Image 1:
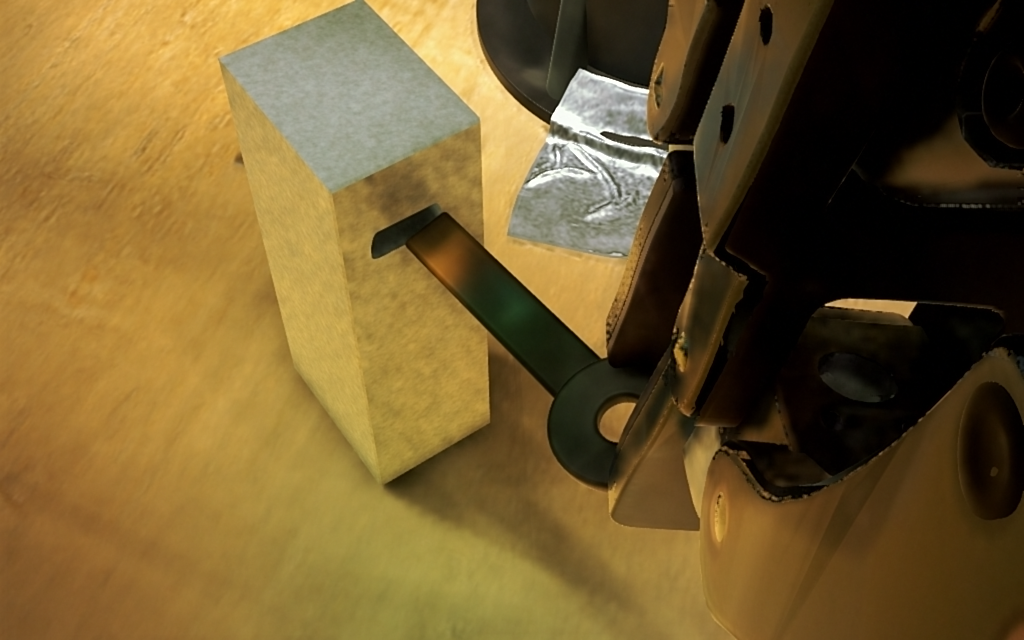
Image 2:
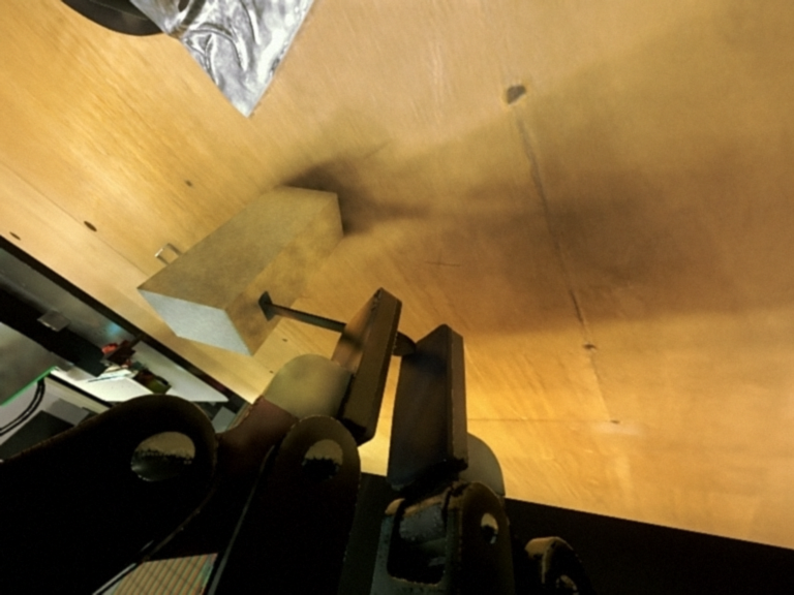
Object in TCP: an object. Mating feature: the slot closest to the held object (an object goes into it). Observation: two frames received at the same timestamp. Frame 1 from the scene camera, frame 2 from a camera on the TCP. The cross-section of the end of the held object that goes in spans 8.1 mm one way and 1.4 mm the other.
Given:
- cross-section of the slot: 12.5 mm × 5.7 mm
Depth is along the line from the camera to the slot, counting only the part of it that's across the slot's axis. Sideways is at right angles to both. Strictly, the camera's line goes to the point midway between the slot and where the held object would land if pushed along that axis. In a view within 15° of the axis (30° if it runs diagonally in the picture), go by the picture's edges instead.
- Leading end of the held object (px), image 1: [423, 226]
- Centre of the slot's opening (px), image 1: [406, 230]
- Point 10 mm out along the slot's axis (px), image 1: [443, 273]
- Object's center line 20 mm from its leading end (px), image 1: [505, 305]
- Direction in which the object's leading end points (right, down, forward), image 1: [-0.60, -0.58, 0.55]
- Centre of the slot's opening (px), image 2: [267, 307]
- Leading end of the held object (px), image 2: [268, 307]
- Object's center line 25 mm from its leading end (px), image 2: [329, 325]
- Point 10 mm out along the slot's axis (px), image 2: [291, 312]
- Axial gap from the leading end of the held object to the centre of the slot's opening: 2.0 mm
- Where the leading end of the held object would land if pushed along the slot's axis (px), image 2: [263, 306]
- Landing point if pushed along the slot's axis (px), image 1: [416, 218]

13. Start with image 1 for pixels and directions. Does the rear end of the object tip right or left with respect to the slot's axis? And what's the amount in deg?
4° right

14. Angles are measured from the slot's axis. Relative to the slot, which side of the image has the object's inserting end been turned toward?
Left

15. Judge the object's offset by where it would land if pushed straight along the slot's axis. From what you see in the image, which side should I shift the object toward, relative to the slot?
The left

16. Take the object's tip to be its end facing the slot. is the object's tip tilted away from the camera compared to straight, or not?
yes

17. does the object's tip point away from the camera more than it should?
yes

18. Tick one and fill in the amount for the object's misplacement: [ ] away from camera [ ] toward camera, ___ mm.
Toward camera, 0.8 mm

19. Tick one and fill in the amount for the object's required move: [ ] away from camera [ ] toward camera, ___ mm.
Away from camera, 0.8 mm

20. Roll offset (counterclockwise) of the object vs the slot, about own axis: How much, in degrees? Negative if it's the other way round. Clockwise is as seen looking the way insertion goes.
15
